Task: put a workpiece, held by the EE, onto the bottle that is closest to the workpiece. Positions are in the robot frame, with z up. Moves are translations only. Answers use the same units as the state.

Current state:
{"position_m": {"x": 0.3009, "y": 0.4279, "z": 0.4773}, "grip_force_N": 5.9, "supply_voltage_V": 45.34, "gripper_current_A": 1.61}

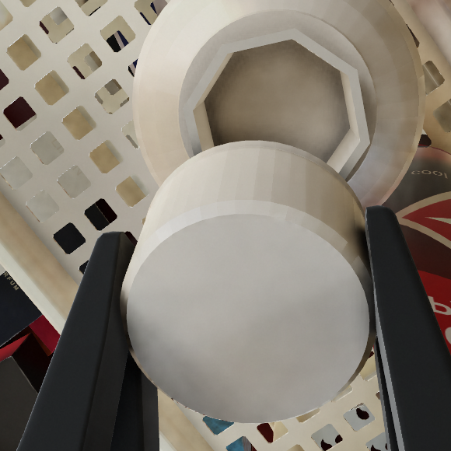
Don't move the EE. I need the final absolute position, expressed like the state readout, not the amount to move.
{"x": 0.3009, "y": 0.4279, "z": 0.4773}
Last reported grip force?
5.9 N
